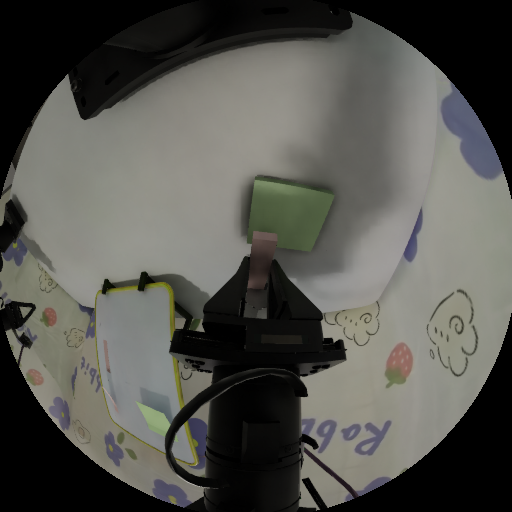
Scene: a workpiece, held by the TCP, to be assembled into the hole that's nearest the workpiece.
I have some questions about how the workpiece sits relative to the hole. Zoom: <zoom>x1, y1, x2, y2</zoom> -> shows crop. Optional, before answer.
<zoom>220, 200, 320, 300</zoom>
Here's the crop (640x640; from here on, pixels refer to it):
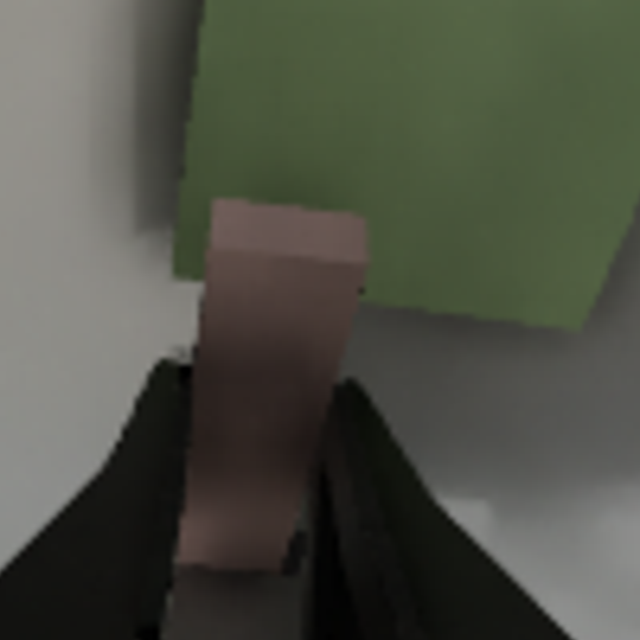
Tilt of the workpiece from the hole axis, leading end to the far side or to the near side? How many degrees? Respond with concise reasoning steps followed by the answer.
Leading end at [225, 546]
50 mm back along its center line: [263, 364]
If it were straight, that would be at [265, 347]
The difference has a component of 15.8 px to the near side
At about 5.01 px/mm, that's 15.8 / 5.01 = 3.2 mm
Its back end leans asin(3.2 / 50) = 4° that way, so its leading end points to the far side
So: 4 deg to the far side
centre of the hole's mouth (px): [253, 549]
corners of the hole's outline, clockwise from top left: [197, 519], [311, 532], [311, 579], [193, 566]
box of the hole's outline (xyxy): [193, 519, 311, 579]
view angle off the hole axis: 35 deg
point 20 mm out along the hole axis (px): [269, 480]
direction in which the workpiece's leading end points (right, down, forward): [-0.11, 0.64, 0.76]
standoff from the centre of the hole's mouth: 2.3 mm
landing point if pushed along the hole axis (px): [224, 553]
